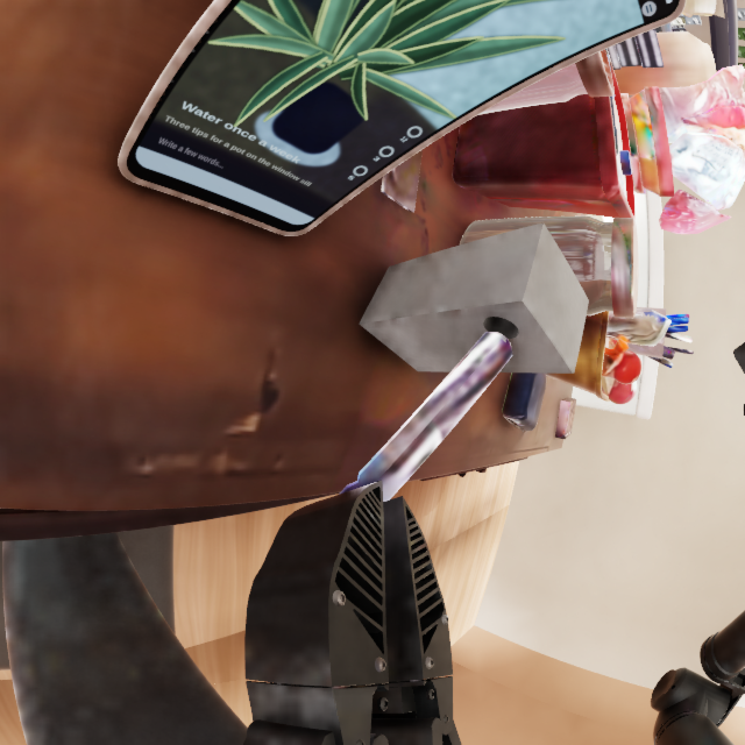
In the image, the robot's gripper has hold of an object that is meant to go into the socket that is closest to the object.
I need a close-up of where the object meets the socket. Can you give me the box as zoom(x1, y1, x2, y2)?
zoom(390, 280, 560, 450)
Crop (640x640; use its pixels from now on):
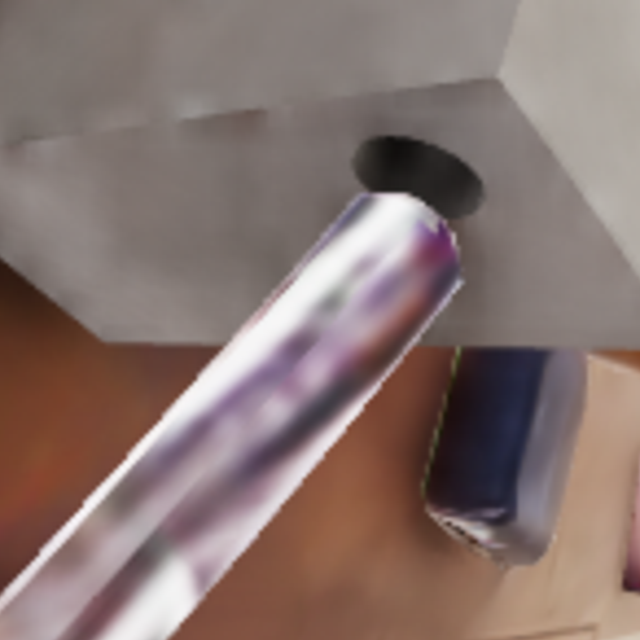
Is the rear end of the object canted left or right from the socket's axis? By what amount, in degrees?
left, 19°
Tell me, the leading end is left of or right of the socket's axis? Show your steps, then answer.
Leading end at [422, 222], socket at [417, 179]
Gap along the axis ≈ 4.3 mm
Pushed straight in, it lands at [434, 186]
Its miss has a component of 18.1 px right
Scale that way ≈ 10.24 px/mm
Offset = 18.1 / 10.24 = 1.8 mm
Final answer: right
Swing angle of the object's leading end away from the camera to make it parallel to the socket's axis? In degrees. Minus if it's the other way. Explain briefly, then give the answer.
If it were straight, the object would be seen about 61° from end-on
It's seen about 68° from end-on
Its rear end leans 68 - 61 = 7° away from the camera, so its leading end points toward the camera
Final answer: 7
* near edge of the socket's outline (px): [429, 143]
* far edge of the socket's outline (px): [407, 212]
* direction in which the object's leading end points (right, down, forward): [0.67, -0.73, 0.10]
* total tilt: 20°
